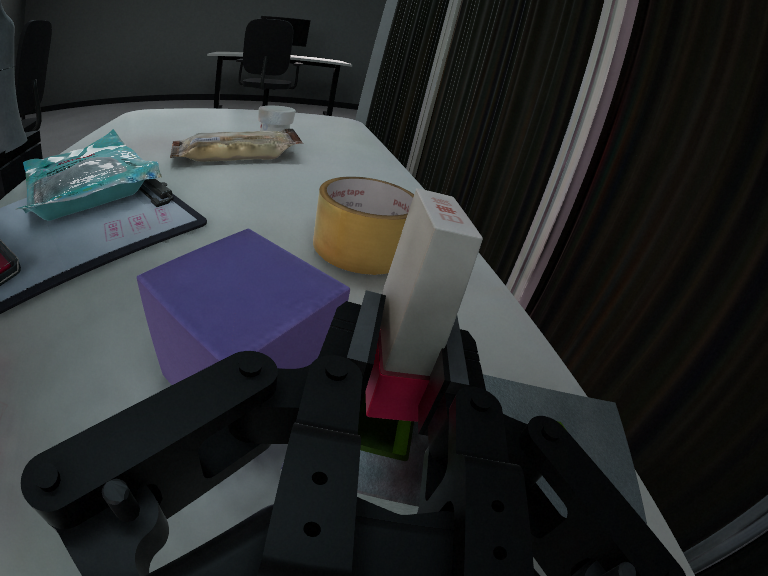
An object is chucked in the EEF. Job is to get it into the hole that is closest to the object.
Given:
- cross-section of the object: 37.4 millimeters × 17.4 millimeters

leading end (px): [389, 378]

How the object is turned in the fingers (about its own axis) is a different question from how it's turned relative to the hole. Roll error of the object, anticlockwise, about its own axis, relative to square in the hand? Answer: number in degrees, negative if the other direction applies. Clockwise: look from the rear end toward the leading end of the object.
8

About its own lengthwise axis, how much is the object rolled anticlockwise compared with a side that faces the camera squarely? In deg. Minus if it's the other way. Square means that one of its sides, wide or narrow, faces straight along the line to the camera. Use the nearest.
17
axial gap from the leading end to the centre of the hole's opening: 15.0 mm
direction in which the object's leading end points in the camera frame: [-0.23, 0.83, 0.50]

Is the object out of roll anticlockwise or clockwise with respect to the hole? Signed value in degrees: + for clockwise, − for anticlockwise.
-12
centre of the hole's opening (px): [385, 403]
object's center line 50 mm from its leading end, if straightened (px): [427, 257]
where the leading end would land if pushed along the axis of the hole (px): [381, 403]

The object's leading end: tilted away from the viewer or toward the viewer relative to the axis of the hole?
toward

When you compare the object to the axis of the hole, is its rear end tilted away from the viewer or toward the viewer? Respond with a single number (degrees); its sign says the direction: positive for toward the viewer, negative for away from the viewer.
-5
